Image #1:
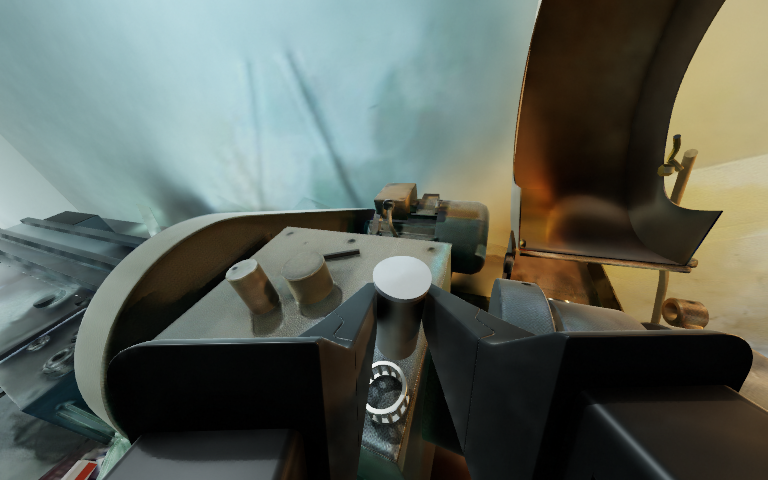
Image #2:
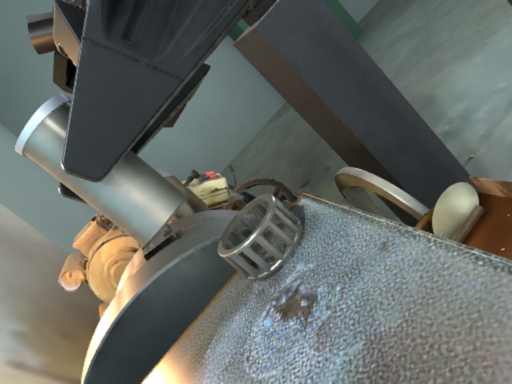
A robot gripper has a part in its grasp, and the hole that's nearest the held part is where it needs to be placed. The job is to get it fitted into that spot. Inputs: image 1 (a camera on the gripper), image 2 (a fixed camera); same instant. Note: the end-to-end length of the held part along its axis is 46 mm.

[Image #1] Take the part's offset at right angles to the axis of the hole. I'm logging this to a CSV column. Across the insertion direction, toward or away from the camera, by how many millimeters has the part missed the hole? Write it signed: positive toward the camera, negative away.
-9.5
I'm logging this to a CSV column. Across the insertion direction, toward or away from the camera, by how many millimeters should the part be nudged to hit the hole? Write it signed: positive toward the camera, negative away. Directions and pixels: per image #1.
9.5
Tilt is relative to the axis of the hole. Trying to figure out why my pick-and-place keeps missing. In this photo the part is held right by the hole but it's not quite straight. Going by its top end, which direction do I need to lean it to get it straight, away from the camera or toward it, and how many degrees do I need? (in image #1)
Away from the camera, 4°
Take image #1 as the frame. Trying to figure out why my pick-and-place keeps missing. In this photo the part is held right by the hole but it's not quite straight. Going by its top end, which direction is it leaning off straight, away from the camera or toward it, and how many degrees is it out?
Toward the camera, 4°
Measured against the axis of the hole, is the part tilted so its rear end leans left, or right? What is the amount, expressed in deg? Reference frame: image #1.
Right, 9°
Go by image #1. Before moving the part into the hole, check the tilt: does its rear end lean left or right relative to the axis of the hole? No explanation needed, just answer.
Right
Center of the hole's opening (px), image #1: (381, 385)
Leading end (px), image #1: (396, 340)
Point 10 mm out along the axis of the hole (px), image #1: (378, 375)
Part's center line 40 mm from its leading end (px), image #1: (401, 284)
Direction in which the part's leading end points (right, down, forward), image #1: [-0.02, 0.79, 0.61]
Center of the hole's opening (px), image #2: (244, 223)
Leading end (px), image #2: (166, 221)
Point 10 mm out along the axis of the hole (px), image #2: (221, 202)
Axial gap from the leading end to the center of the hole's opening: 17.8 mm
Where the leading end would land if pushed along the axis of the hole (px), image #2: (209, 257)
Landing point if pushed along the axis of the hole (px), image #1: (400, 358)
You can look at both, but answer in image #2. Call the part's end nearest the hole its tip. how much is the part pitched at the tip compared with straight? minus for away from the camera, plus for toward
+10°
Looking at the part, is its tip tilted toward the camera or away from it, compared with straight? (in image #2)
toward
